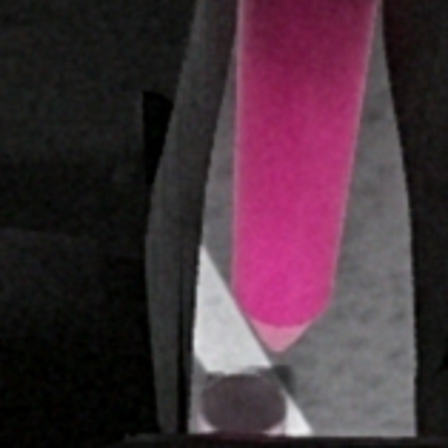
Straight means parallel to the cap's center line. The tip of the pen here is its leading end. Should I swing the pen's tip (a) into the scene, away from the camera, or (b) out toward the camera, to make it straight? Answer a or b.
b
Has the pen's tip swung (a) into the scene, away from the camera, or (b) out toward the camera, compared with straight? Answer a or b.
a
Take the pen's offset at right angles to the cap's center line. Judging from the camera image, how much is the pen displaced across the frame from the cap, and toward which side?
5.7 mm toward the right
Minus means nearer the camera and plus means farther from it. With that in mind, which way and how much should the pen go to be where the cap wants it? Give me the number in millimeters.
-2.3 mm
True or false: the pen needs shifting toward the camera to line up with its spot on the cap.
True
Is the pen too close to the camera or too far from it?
Too far
